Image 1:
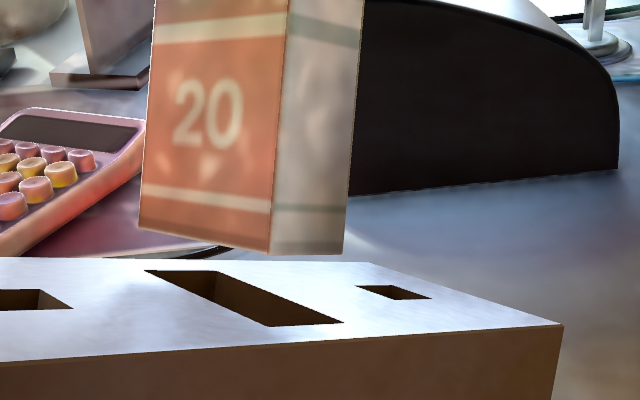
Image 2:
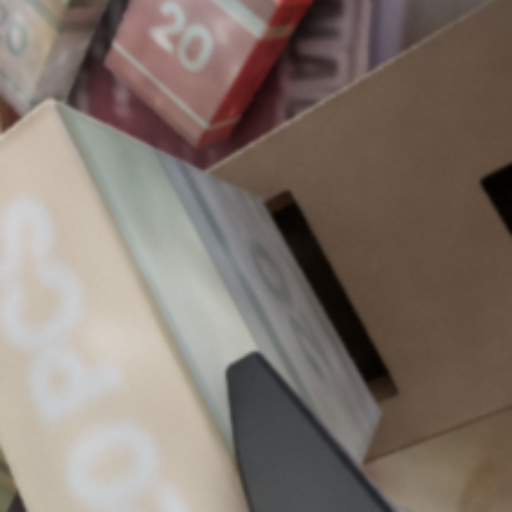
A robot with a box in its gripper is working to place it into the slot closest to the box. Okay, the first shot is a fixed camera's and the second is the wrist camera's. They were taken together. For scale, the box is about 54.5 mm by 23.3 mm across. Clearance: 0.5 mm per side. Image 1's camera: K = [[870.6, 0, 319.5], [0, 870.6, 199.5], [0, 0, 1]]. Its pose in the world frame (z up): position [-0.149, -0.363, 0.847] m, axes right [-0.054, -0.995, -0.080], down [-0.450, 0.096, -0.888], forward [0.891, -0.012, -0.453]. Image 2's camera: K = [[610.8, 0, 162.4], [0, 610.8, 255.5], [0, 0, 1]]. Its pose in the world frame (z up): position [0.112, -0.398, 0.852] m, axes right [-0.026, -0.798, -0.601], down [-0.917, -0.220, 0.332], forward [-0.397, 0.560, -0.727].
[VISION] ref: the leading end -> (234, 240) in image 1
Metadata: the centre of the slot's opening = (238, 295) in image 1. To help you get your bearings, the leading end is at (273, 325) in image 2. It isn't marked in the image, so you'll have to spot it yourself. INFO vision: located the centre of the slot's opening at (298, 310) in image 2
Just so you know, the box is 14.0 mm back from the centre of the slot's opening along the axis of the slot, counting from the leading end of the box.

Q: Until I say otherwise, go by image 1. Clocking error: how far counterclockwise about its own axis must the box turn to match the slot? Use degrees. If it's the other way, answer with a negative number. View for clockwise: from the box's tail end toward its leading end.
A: -2

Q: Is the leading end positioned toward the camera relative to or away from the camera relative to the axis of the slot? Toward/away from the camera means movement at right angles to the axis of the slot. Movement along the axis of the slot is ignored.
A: Toward

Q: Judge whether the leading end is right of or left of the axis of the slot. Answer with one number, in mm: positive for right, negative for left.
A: -3.1

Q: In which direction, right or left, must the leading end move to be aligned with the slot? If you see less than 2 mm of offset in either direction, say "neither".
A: Right

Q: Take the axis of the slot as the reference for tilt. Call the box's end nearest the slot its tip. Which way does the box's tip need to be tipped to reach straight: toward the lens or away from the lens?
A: Away from the lens, by 3°.

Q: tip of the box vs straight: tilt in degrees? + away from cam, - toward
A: -3°
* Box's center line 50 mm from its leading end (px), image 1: (251, 41)
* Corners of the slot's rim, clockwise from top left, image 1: (142, 270), (215, 270), (346, 323), (268, 327)
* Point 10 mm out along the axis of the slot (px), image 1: (244, 256)
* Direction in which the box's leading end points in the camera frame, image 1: [-0.09, 1.00, 0.04]
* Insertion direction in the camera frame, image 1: [-0.16, 0.98, 0.09]
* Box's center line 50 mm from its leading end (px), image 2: (195, 346)
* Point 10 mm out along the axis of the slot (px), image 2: (291, 315)
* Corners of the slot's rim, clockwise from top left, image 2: (205, 235), (288, 188), (400, 394), (307, 432)
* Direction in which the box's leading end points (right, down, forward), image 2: [0.40, 0.04, 0.91]
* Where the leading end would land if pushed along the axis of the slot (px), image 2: (284, 317)
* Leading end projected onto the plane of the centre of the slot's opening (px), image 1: (226, 295)

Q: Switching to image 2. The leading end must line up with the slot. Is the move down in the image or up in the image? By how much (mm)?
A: Up, 2.0 mm

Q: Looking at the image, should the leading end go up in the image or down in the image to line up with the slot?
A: Up

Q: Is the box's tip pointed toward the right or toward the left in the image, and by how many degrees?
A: Toward the right, 3°

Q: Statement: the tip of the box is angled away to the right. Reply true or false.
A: true
